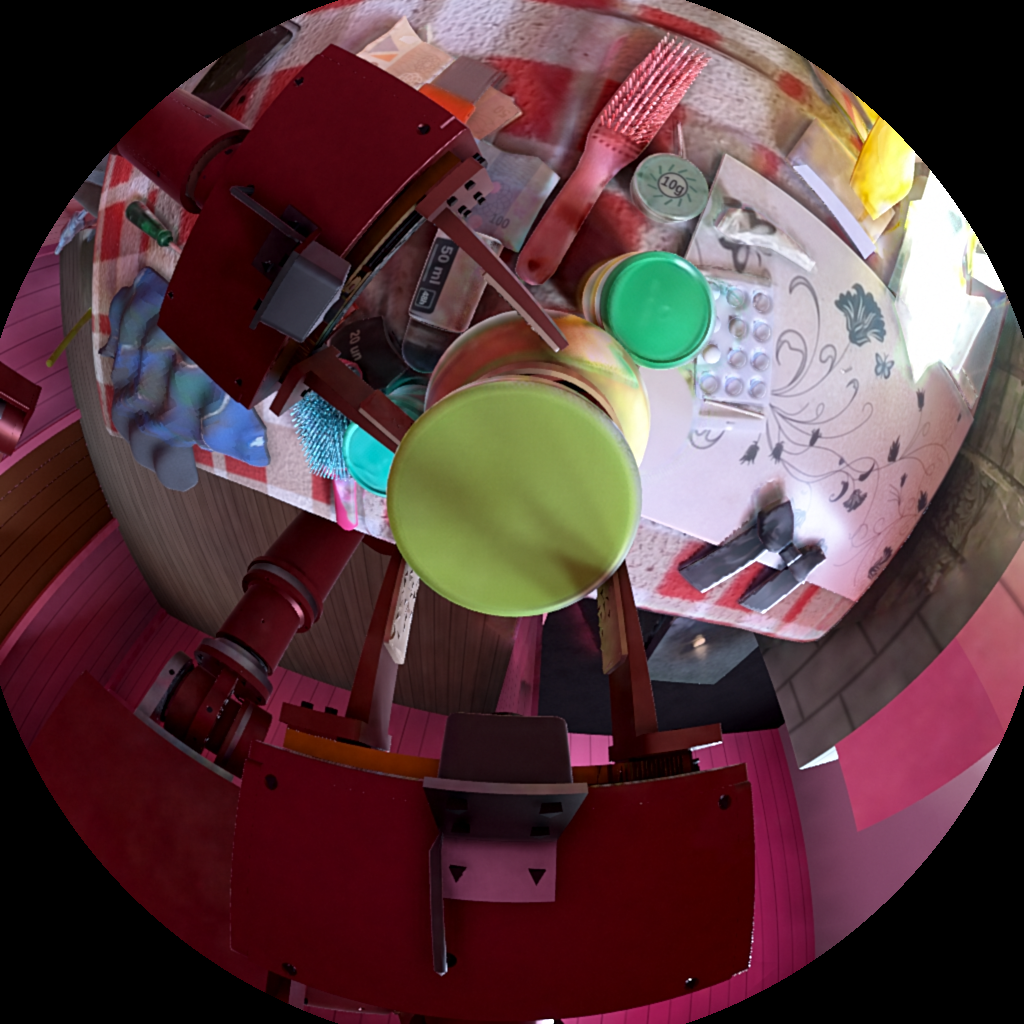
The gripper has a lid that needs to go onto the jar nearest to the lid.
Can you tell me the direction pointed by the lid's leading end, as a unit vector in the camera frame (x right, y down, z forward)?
[0.01, -0.41, 0.91]
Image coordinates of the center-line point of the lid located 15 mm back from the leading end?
[514, 514]
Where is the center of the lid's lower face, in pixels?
[514, 496]
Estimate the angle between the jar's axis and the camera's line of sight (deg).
26 degrees
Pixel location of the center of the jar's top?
[532, 463]
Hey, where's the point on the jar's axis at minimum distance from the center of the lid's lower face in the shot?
[528, 494]
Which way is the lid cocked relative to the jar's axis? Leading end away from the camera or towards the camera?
Away
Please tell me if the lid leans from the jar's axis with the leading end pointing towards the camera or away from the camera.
Away
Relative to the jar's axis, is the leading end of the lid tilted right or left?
Left
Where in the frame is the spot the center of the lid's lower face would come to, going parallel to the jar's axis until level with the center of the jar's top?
[519, 464]
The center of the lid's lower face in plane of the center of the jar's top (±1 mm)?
No
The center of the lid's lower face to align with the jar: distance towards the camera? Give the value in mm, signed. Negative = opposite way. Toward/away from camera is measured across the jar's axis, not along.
1.6
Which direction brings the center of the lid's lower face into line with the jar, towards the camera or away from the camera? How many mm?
Towards, 1.6 mm
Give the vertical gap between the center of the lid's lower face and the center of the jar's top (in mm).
25.0 mm
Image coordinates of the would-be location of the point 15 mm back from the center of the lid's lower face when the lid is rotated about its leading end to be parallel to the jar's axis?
[510, 520]
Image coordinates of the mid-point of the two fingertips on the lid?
[509, 566]
